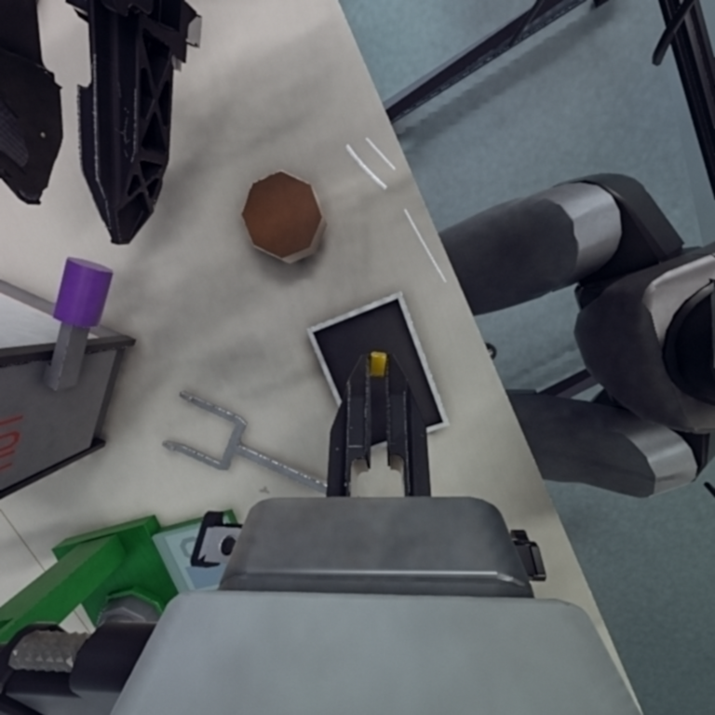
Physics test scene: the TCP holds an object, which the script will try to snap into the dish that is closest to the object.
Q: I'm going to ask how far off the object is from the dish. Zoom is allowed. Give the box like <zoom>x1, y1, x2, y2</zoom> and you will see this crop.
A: <zoom>170, 160, 560, 550</zoom>
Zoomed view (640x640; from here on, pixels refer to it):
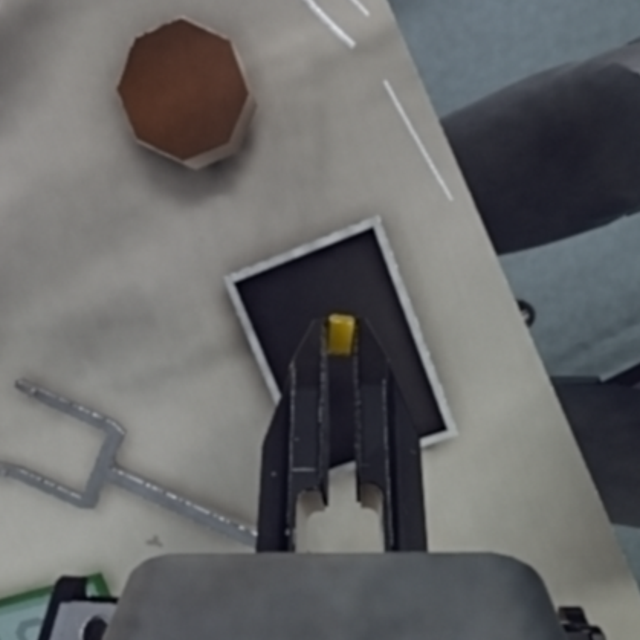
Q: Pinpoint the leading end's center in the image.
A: (340, 332)
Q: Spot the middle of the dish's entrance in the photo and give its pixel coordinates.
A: (341, 357)
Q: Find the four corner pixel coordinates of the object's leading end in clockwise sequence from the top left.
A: (330, 313), (355, 316), (350, 350), (326, 347)
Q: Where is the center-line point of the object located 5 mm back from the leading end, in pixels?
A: (340, 335)
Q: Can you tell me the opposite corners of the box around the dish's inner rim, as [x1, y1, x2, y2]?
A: [231, 225, 449, 476]
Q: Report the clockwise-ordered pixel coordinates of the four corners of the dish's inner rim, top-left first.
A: (231, 281), (373, 225), (449, 431), (312, 476)
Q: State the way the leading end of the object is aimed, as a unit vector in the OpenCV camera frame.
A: [0.08, -0.19, 0.98]
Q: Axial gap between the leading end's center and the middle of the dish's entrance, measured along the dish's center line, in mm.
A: Can't tell exactly from nearly end-on: about 24 to 44 mm. A look from the side would help.
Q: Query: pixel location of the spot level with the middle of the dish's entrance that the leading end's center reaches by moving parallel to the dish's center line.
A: (340, 316)
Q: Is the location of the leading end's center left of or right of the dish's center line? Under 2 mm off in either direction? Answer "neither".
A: neither
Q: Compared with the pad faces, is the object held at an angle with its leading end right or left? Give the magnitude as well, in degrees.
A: 0°
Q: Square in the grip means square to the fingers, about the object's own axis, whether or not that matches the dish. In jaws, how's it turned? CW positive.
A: +9°
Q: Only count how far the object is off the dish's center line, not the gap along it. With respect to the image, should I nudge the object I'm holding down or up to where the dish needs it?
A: down
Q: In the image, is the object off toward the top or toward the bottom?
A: Top
